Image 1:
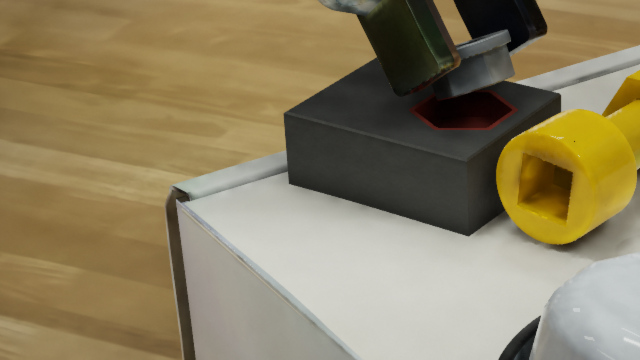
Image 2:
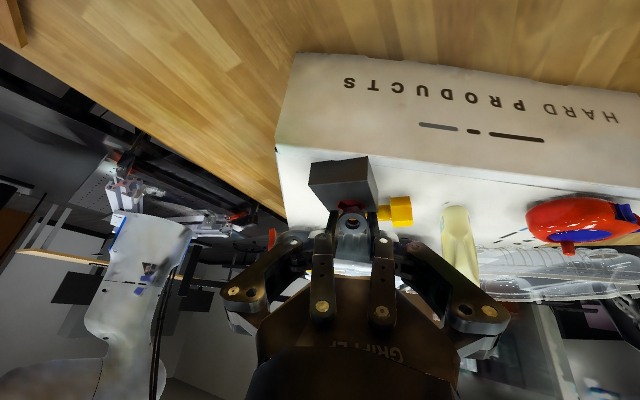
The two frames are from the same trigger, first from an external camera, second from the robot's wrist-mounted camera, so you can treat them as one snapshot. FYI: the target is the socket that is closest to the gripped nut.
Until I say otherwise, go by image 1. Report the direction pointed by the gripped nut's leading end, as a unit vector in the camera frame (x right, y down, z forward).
[0.32, 0.94, 0.07]
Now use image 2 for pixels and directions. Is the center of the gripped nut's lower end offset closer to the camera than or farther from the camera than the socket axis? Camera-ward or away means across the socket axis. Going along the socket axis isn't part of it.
farther
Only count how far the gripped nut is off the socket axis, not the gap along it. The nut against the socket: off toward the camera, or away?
away
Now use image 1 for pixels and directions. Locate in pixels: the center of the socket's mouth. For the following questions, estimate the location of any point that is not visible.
(463, 109)
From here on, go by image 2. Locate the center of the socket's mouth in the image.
(350, 206)
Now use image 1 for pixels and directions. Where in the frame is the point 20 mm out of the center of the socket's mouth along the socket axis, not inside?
(460, 37)
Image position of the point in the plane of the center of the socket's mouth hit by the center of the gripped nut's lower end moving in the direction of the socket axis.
(477, 110)
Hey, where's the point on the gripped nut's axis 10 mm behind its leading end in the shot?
(464, 51)
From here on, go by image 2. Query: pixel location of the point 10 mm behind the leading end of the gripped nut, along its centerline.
(352, 222)
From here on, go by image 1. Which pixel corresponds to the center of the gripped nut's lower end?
(476, 88)
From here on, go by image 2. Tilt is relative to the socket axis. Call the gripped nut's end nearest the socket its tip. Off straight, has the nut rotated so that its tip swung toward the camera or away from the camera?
Away from the camera
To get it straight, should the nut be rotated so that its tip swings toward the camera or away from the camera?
Toward the camera
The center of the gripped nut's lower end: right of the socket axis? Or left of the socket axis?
right
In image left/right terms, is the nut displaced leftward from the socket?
No
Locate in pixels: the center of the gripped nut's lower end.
(352, 214)
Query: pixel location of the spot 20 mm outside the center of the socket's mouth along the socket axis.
(349, 228)
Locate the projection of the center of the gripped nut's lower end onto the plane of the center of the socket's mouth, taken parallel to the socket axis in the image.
(353, 208)
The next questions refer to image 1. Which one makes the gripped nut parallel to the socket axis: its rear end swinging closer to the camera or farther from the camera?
closer
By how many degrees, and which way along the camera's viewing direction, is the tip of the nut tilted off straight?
21° toward the camera
